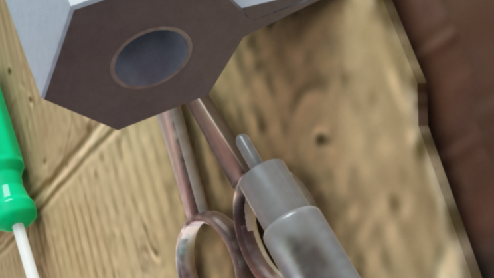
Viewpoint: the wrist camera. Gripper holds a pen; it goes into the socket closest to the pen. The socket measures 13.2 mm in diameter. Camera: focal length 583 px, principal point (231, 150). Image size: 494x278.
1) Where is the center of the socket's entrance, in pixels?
(152, 59)

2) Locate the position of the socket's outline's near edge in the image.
(138, 36)

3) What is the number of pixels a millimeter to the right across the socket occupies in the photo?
5.9

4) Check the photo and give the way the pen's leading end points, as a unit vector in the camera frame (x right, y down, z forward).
[-0.43, -0.78, 0.45]

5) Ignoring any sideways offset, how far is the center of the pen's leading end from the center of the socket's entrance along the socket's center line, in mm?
19 mm

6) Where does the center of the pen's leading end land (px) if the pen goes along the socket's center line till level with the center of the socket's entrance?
(192, 50)

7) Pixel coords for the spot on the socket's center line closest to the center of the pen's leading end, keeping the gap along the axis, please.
(196, 147)

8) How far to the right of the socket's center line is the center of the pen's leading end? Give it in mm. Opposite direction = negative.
7

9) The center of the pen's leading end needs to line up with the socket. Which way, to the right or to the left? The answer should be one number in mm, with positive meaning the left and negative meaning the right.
7

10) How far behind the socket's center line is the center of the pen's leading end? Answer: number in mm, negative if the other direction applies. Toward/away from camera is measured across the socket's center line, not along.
3

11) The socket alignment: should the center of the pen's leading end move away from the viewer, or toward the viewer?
Toward

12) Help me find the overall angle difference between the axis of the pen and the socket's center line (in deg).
0.9
